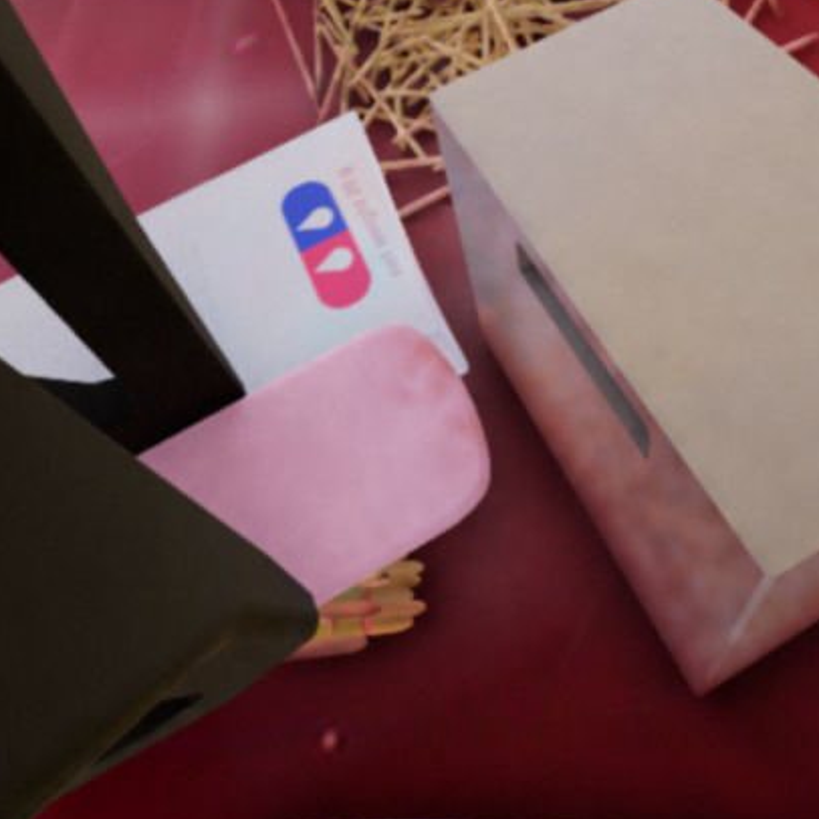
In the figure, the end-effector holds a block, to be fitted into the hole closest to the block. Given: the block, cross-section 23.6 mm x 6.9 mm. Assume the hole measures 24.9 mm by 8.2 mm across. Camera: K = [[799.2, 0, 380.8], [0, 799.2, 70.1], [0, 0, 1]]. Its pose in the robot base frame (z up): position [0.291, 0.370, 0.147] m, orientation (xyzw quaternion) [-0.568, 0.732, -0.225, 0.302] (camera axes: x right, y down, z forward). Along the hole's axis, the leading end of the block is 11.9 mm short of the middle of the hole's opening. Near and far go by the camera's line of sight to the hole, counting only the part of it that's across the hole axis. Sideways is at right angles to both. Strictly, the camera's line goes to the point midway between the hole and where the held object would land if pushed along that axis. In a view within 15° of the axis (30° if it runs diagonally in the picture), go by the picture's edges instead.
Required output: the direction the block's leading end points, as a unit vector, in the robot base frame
[0.25, -0.97, 0.03]

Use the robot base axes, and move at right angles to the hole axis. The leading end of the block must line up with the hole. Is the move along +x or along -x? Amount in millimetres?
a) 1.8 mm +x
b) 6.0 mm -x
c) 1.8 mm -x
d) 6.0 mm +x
b

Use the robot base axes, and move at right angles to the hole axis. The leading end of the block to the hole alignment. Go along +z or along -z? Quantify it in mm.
13.2 mm +z

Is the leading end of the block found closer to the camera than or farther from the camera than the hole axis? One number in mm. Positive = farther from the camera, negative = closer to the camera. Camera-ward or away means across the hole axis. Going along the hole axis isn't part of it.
14.5

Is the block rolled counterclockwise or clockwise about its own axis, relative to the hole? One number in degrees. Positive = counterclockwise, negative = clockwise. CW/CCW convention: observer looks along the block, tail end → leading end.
-14.2

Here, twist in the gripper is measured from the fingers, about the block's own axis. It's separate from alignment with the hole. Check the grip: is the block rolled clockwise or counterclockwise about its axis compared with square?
Clockwise

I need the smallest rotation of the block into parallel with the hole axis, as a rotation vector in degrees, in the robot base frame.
[2, 0, -1]

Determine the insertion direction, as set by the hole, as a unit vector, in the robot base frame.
[0.24, -0.97, 0.00]

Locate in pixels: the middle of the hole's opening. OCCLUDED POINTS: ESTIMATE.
(576, 341)

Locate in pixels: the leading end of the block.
(466, 390)

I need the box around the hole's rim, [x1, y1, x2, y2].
[514, 235, 651, 462]

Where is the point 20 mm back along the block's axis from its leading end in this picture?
(320, 473)

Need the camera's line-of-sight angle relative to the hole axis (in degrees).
77.5

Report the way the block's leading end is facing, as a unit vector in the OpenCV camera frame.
[0.89, -0.44, 0.14]

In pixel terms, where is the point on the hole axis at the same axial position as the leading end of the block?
(480, 393)

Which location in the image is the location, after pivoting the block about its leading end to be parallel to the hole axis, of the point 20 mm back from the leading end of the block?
(318, 470)

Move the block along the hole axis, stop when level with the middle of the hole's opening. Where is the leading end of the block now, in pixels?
(549, 344)
